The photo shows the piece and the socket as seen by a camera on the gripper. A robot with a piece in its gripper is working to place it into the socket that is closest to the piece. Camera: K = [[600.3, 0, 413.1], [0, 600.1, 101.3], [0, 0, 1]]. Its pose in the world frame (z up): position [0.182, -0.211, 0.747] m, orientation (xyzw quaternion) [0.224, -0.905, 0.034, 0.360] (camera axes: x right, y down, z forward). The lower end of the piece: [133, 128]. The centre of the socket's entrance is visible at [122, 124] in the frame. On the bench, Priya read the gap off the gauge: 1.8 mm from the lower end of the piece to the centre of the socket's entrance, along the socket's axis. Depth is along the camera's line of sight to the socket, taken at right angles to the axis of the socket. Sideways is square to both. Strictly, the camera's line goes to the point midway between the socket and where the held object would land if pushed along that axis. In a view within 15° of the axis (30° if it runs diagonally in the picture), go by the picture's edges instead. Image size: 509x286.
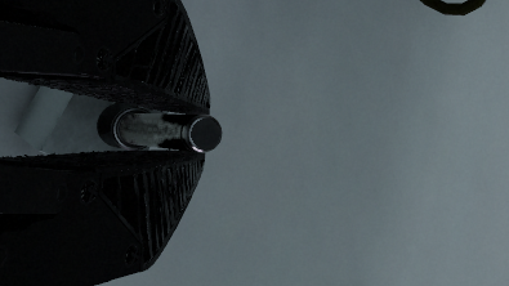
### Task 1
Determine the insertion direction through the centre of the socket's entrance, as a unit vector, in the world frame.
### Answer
[0.00, 0.00, -1.00]
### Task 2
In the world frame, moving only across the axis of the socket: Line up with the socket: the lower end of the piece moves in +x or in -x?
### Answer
+x
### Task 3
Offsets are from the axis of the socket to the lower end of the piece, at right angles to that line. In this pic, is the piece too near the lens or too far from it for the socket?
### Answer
Too far
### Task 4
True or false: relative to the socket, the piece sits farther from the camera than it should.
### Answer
True
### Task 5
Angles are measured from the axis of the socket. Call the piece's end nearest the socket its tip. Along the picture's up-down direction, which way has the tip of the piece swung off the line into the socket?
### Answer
Downward
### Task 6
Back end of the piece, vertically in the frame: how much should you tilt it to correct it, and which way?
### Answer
6.2°, down
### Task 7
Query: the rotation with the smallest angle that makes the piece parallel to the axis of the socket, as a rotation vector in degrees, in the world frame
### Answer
[-6, -2, 0]
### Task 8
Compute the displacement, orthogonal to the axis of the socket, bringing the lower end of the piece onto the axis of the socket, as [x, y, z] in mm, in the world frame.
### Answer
[3.5, 0.3, 0.0]
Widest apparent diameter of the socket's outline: 49 px
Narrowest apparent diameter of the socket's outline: 45 px
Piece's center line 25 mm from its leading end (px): [161, 130]
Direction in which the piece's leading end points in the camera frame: [-0.69, 0.01, 0.73]
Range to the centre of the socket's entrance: 23.0 cm
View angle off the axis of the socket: 18.0°
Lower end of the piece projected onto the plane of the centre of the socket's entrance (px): [131, 128]
